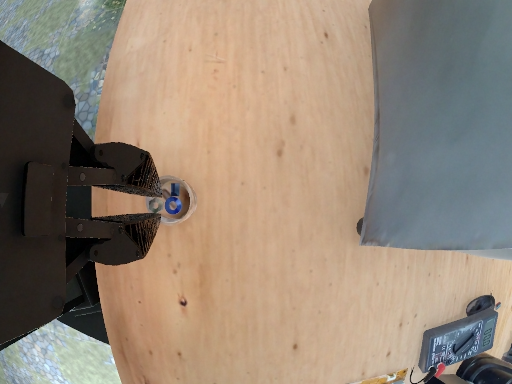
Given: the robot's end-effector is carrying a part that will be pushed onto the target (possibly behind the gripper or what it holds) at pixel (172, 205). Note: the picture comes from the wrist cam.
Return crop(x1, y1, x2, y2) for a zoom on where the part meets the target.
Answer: crop(120, 150, 220, 250)
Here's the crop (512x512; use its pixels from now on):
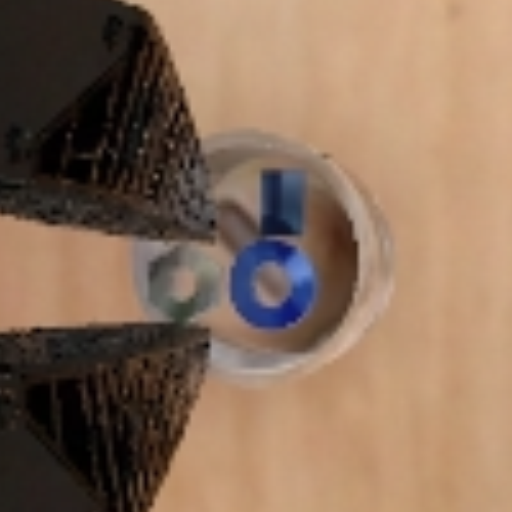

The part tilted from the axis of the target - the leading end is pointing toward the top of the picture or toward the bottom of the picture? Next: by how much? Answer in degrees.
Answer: Unclear from this view: probably between 13.0° up and 29.0° down. A closer look or another angle would help.

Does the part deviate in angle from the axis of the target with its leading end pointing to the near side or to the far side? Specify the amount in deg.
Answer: Can't tell exactly from this view: somewhere between 25.0° to the near side and 20.0° to the far side. I'd look again from closer, or from another side.

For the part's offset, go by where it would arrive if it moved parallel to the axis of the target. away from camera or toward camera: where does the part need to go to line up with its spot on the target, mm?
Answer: toward camera, 9 mm

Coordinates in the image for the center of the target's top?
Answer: (269, 284)

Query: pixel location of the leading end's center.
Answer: (190, 284)

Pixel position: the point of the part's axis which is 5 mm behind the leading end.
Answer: (180, 283)

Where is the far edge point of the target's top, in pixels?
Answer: (227, 283)

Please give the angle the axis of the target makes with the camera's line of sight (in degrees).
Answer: 15.9

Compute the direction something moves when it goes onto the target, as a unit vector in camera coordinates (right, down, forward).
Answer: [-0.06, 0.06, 1.00]

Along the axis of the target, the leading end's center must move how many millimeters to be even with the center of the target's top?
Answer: Unclear at this size: about 4 to 28 mm. A closer look would help.

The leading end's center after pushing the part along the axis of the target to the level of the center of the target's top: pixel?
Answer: (224, 285)

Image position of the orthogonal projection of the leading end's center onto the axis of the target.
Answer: (239, 283)
